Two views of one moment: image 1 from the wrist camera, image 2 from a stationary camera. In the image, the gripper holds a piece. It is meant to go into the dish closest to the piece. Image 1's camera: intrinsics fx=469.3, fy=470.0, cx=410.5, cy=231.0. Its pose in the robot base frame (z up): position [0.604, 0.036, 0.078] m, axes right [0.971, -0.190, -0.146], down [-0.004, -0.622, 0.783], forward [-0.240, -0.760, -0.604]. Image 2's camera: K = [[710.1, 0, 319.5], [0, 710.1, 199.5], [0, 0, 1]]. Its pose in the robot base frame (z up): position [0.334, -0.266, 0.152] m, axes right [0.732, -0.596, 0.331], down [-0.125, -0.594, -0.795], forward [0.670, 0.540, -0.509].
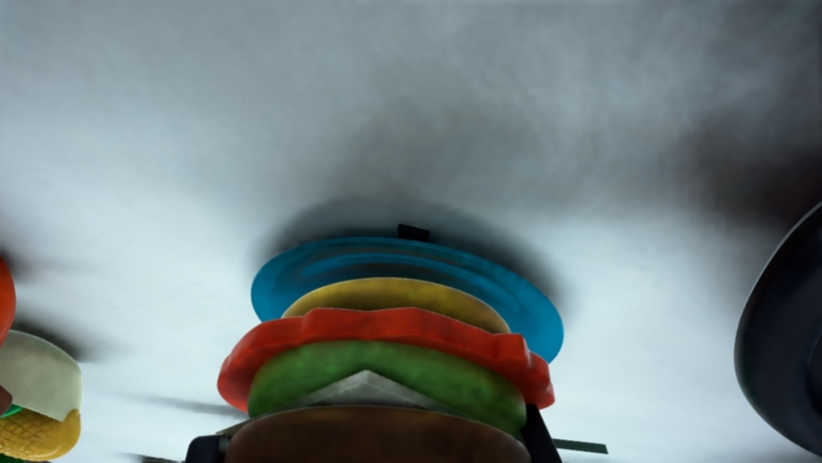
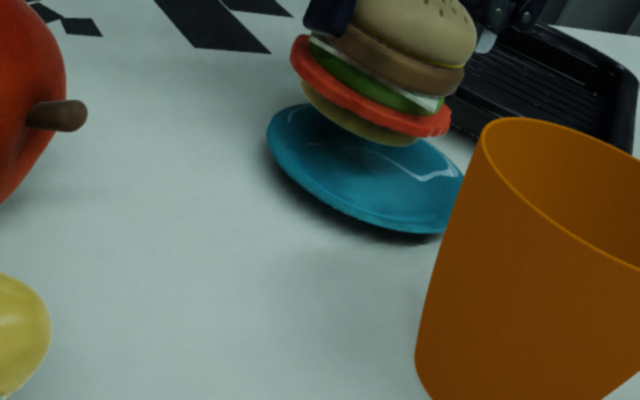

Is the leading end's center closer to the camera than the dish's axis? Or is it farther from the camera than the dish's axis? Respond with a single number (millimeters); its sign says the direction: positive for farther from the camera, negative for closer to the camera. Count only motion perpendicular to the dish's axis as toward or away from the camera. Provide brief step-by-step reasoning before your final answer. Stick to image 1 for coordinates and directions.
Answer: Image 1: leading end at (394, 332), dish at (403, 333)
Image 2: leading end at (356, 112), dish at (373, 160)
Let g be the gap along the axis, d the offset away from image 1's camera, and s the offset to the right in image 1
s ≈ -2.4 mm
In image 1 it looks 0.2 mm out along the axis: 0.91 g + 0.42 d = 0.2
In image 2 it looks 17.2 mm out along the axis: 0.9 g - 0.35 d + 0.27 s = 17.2
Solving: g = 10.9 mm, d = -23.1 mm
=> -23.1
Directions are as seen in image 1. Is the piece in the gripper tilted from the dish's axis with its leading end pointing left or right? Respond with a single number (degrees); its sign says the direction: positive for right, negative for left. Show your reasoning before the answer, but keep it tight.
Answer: Leading end at (394, 332)
30 mm back along its center line: (387, 453)
If it were straight, that would be at (373, 451)
The difference has a component of 14.7 px right
At about 4.35 px/mm, that's 14.7 / 4.35 = 3.4 mm
Its back end leans asin(3.4 / 30) = 7° that way, so its leading end points left
=> -7
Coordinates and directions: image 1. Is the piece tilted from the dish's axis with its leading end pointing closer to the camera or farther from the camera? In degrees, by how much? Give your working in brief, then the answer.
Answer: Leading end at (394, 332)
30 mm back along its center line: (387, 453)
If it were straight, that would be at (373, 451)
The difference has a component of 0.5 px closer to the camera
At about 0.99 px/mm, that's 0.5 / 0.99 = 0.5 mm
Its back end leans asin(0.5 / 30) = 1° that way, so its leading end points farther from the camera
=> 1° farther
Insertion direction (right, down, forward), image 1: [0.15, -0.78, 0.60]
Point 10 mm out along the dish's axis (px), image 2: (381, 141)
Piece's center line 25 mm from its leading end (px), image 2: (381, 64)
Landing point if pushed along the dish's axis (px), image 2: (348, 132)
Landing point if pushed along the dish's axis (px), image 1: (401, 297)
